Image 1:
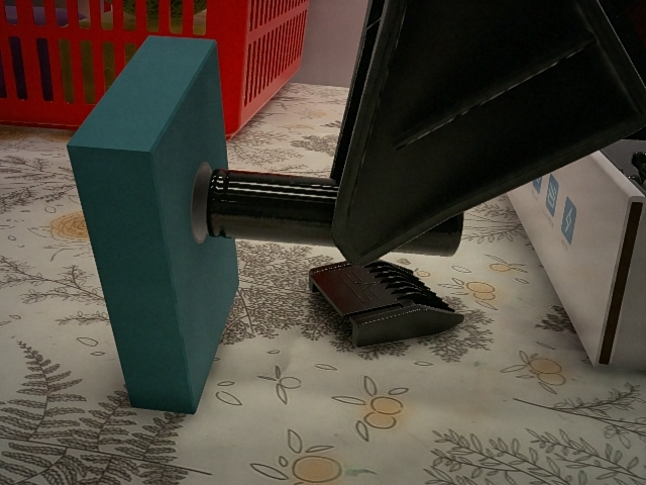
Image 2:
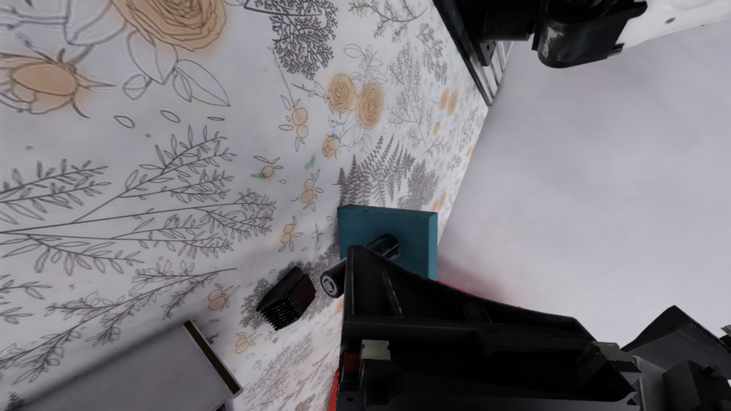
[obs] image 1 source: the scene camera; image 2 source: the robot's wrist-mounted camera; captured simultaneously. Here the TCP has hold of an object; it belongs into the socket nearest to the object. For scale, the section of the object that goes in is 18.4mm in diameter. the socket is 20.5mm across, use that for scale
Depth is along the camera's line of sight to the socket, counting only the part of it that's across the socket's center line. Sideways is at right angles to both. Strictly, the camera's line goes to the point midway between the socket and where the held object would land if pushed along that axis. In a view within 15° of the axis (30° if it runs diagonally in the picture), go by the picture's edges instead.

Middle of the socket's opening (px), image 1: (202, 202)
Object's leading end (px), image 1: (210, 202)
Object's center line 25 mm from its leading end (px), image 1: (303, 210)
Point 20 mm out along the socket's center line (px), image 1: (273, 209)
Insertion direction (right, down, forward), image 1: [-0.99, -0.09, 0.11]
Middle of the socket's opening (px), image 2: (388, 247)
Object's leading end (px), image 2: (390, 243)
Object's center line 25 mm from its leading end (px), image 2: (371, 256)
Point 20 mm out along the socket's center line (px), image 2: (375, 255)
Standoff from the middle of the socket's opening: 3.9 mm
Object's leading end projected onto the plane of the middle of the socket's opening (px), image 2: (392, 242)
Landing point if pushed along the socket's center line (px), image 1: (196, 201)
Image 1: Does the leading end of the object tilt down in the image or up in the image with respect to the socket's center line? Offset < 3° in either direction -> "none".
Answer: none
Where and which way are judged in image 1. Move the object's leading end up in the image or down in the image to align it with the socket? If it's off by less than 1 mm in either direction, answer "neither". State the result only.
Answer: neither
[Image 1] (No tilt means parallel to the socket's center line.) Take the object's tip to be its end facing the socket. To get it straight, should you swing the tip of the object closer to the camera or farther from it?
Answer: farther
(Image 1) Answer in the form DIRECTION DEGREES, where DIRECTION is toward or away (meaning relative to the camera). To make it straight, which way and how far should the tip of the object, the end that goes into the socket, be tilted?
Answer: away 9
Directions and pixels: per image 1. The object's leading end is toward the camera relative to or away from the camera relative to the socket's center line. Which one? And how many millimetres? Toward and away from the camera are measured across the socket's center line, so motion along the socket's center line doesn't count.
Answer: Toward, 6.8 mm
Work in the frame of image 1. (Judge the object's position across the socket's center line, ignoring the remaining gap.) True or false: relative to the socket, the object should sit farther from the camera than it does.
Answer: True
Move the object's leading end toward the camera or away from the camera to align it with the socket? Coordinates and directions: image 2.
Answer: Away
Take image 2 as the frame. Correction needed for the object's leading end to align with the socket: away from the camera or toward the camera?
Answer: Away
